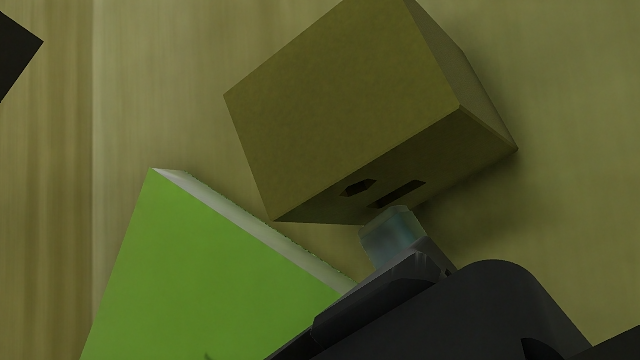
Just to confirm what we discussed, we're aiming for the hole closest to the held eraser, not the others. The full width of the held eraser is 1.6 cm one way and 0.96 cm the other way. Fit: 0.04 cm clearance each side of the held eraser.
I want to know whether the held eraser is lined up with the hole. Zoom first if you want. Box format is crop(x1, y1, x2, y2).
crop(280, 120, 470, 310)
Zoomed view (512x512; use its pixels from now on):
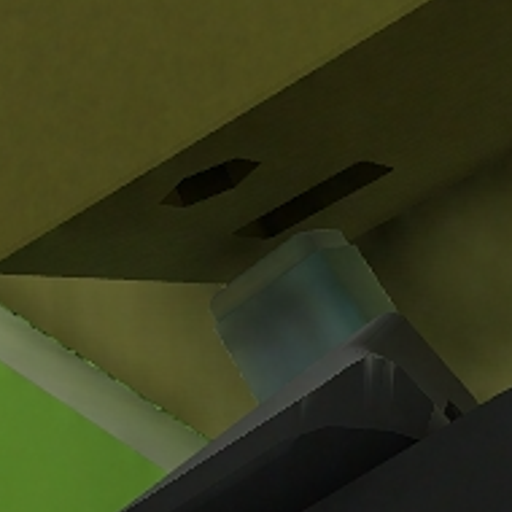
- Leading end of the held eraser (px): x=270, y=263
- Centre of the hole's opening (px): x=312, y=201
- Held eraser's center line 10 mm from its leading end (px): x=317, y=341
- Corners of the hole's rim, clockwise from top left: x=228, y=234, x=361, y=159, x=396, y=168, x=268, y=239
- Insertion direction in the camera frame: [-0.37, -0.87, 0.32]
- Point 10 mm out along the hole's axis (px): x=351, y=285
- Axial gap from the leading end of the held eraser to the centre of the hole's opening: 3.4 mm
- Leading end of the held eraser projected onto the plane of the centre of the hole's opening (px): x=258, y=236
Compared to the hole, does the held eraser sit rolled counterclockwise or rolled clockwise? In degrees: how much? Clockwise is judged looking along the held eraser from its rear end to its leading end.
6 degrees counterclockwise
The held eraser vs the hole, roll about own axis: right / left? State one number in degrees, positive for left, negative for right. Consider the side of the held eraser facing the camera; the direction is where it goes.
6
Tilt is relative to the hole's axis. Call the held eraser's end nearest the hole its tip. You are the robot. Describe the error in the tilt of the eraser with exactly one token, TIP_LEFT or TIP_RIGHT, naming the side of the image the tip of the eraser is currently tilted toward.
TIP_LEFT
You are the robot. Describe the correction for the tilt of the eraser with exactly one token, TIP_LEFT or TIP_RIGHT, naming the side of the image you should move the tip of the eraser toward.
TIP_RIGHT
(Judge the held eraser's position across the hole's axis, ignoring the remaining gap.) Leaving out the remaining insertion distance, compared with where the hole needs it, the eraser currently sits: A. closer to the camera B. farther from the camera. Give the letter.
B
